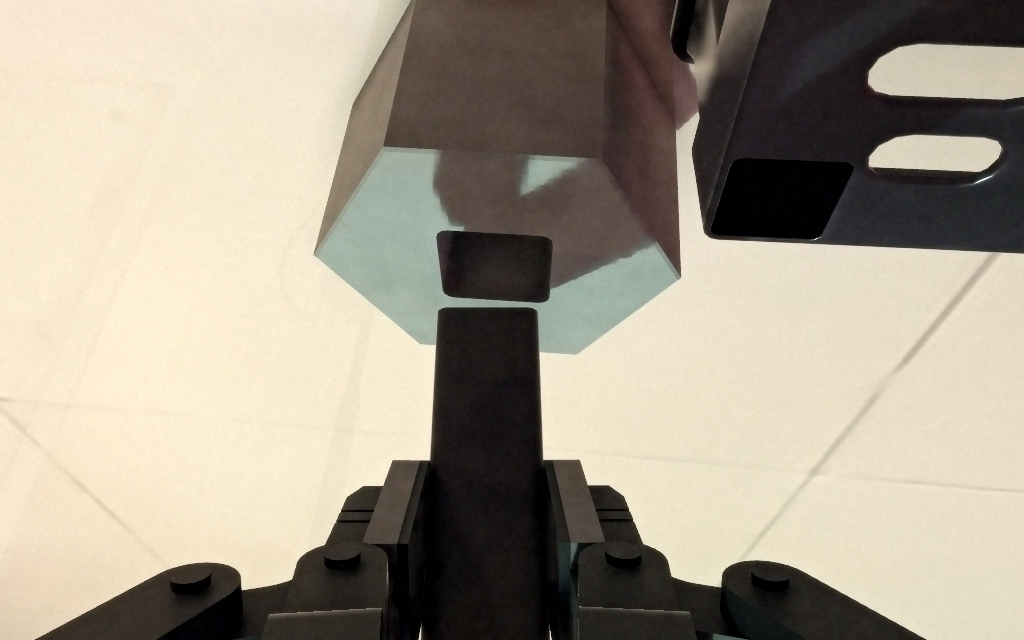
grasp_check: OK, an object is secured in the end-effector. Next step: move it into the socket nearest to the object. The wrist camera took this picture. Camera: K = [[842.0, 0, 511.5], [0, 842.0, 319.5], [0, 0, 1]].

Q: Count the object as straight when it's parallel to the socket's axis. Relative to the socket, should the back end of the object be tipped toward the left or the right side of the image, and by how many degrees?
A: Toward the left side, 5 degrees
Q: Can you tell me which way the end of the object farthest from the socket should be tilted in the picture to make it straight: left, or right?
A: Left
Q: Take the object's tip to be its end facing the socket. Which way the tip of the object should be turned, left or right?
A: It should be turned to the right.
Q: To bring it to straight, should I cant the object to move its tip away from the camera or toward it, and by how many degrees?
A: Tip toward the camera, 4°
